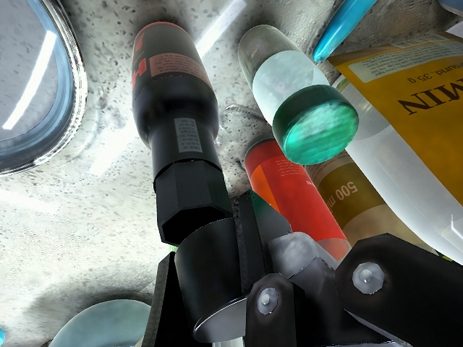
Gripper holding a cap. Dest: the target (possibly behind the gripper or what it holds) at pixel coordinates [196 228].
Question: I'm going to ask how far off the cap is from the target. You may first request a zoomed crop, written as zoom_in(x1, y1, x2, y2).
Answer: zoom_in(110, 127, 330, 347)
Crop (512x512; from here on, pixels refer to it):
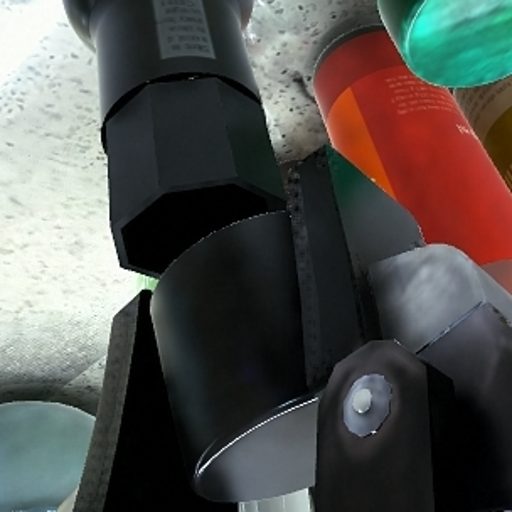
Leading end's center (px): (259, 281)
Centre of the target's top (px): (202, 235)
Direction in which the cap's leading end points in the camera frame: [-0.30, -0.66, 0.69]
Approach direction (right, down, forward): [-0.21, -0.70, 0.68]
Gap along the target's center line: 8.7 mm
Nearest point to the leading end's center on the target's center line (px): (209, 283)
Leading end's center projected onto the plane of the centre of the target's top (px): (249, 234)
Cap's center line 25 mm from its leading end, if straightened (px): (296, 454)
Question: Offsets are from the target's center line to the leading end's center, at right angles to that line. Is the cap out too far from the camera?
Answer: Yes
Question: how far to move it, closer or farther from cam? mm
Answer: closer, 2.8 mm
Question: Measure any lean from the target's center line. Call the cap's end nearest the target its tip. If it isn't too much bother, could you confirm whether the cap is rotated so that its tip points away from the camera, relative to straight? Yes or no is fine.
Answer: Yes
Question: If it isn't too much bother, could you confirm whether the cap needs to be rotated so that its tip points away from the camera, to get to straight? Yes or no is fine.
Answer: No
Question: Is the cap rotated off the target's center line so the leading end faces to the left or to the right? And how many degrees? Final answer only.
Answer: Left, 5.1°
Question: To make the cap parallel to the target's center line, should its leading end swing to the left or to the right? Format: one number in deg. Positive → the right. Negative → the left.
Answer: 5.1
